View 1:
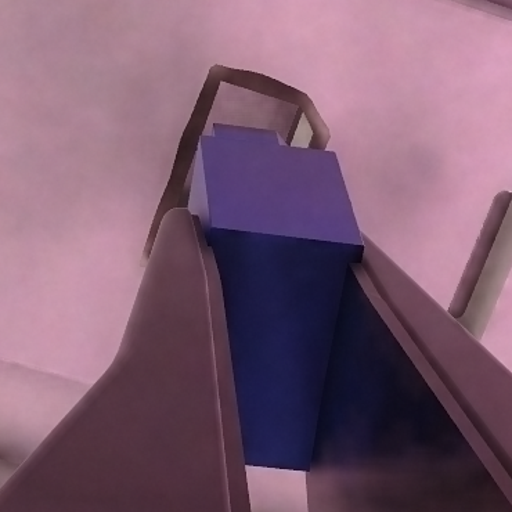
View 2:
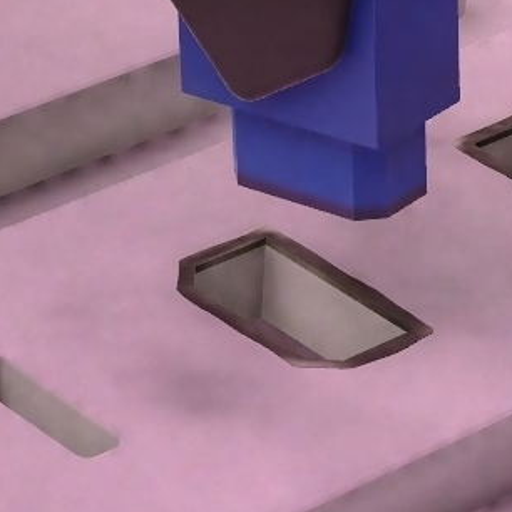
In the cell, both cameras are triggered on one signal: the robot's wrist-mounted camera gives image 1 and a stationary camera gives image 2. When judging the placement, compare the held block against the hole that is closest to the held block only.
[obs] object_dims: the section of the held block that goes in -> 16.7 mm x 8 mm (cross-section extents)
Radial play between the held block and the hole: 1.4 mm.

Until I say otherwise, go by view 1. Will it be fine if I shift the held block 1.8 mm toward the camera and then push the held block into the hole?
Not yet. That move goes the wrong way. Swing the held block's tail end 3° right and 6° toward the camera, pivoting on its leading end. Twist it 11° clockwise, as seen from its tail end. Move the held block 1.8 mm away from the camera. Then push it straight in.
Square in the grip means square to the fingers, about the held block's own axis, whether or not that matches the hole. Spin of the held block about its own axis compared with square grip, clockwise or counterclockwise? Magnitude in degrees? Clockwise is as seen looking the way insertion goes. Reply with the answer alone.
clockwise, 1°
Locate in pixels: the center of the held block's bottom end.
(240, 209)
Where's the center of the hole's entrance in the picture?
(239, 185)
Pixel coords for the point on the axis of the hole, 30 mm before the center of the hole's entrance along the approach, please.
(275, 299)
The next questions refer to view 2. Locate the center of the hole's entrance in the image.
(293, 302)
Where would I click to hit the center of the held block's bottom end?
(322, 186)
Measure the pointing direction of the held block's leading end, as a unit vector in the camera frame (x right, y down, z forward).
[0.02, 0.89, 0.46]
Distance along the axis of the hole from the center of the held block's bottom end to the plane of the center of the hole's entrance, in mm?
11.8 mm
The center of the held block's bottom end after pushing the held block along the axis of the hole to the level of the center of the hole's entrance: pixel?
(315, 302)
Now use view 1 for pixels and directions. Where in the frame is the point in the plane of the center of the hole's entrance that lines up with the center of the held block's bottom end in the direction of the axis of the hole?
(229, 170)
